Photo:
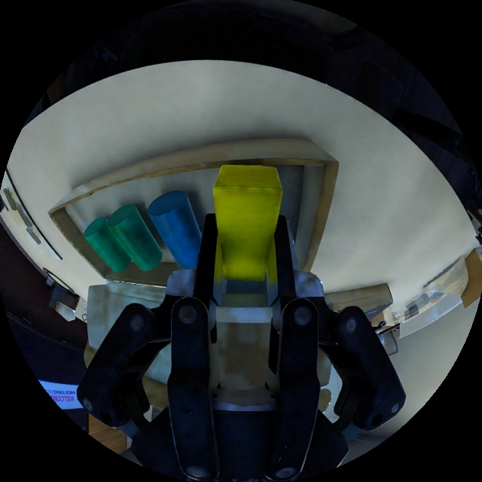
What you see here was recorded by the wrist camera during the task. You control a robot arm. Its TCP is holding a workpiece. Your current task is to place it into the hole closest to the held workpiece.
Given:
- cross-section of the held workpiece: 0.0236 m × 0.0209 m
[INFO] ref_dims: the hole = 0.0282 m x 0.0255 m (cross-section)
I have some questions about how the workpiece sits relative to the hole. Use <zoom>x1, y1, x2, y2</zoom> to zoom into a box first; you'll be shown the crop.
<zoom>140, 150, 330, 340</zoom>
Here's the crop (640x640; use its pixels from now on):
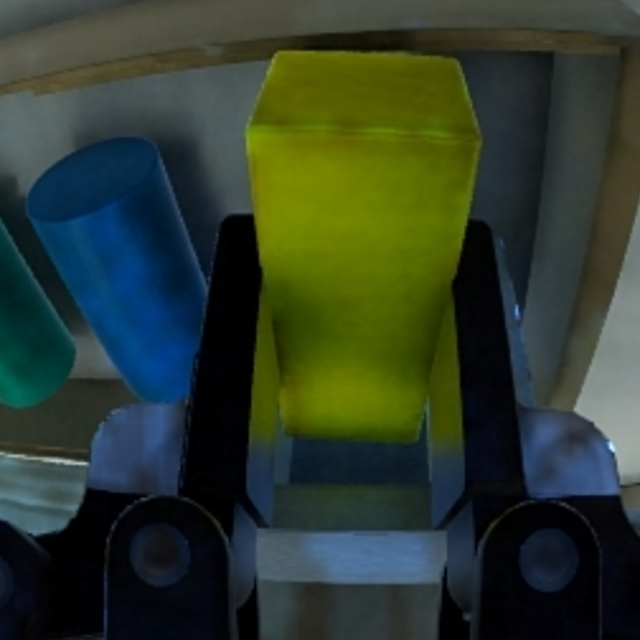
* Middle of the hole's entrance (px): [352, 421]
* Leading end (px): [352, 393]
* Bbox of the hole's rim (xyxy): [268, 363, 433, 483]
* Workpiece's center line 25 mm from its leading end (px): [356, 301]
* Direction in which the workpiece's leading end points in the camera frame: [-0.01, 0.67, 0.74]
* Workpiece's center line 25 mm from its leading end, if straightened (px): [338, 299]
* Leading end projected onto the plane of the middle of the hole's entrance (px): [353, 397]
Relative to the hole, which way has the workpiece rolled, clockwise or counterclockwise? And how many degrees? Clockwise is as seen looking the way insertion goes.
0°
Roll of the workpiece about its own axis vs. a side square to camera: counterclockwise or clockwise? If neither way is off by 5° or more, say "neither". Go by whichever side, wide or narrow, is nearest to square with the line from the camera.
neither
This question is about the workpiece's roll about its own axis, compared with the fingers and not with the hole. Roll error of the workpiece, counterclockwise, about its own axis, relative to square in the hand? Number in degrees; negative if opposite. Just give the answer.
-2
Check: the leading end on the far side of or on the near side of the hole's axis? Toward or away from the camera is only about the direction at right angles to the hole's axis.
Far side
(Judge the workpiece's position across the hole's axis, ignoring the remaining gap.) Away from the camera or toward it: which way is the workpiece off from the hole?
away
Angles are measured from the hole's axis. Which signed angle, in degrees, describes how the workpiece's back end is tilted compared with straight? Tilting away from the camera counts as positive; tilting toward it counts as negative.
-2°
